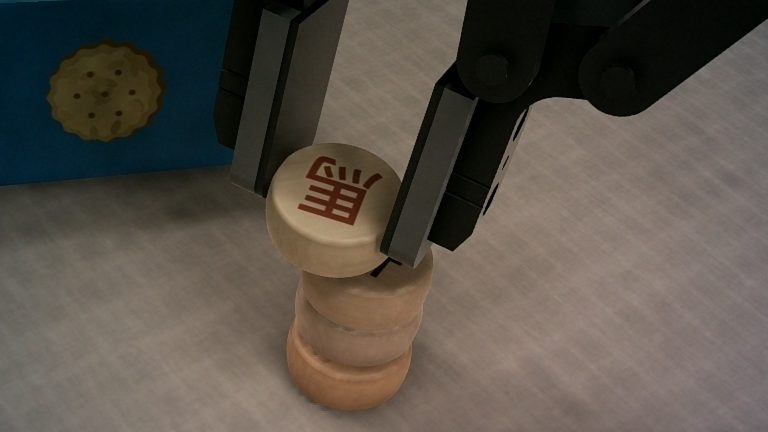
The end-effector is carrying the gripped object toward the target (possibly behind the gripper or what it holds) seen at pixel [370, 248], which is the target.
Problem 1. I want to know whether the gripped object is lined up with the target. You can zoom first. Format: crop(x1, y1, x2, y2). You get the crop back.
crop(130, 22, 540, 432)
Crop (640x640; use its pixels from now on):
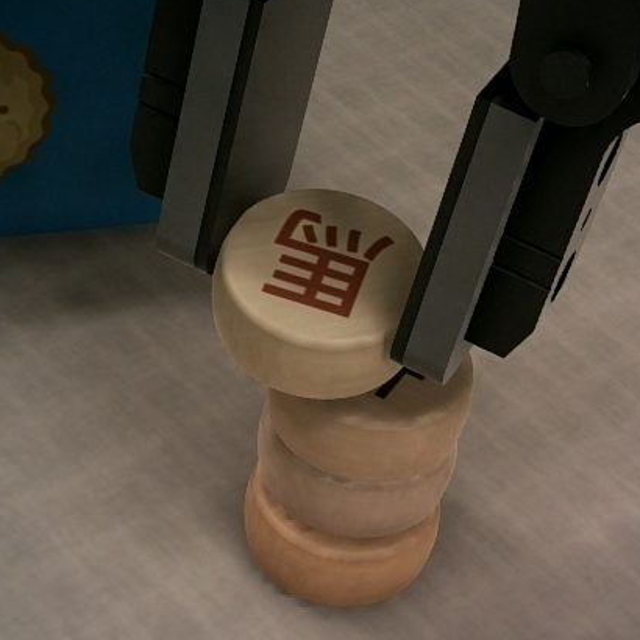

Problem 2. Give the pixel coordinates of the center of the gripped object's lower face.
(316, 320)

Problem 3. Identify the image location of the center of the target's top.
(375, 353)

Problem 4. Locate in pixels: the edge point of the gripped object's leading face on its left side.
(214, 301)

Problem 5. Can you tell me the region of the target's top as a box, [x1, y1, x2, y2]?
[276, 286, 474, 425]

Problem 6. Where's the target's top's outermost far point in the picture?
(386, 287)

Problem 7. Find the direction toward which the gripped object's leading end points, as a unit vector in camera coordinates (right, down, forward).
[-0.15, 0.64, 0.75]

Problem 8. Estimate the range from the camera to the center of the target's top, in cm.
22.2 cm

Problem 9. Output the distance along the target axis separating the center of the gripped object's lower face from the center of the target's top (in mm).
5

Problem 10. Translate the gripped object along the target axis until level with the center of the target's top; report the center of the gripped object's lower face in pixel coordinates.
(310, 353)

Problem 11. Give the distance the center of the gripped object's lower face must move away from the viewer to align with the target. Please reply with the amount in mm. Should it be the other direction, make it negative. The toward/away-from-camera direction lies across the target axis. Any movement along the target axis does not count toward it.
+2

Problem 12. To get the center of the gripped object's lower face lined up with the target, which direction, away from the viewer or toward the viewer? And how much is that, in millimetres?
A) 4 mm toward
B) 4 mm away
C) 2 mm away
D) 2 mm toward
C

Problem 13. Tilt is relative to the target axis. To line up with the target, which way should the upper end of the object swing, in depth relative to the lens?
Away from the lens

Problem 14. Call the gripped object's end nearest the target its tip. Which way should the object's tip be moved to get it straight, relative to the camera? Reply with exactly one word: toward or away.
toward

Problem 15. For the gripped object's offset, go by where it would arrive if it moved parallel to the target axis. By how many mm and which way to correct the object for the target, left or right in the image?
8 mm right

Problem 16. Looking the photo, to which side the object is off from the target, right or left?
Left
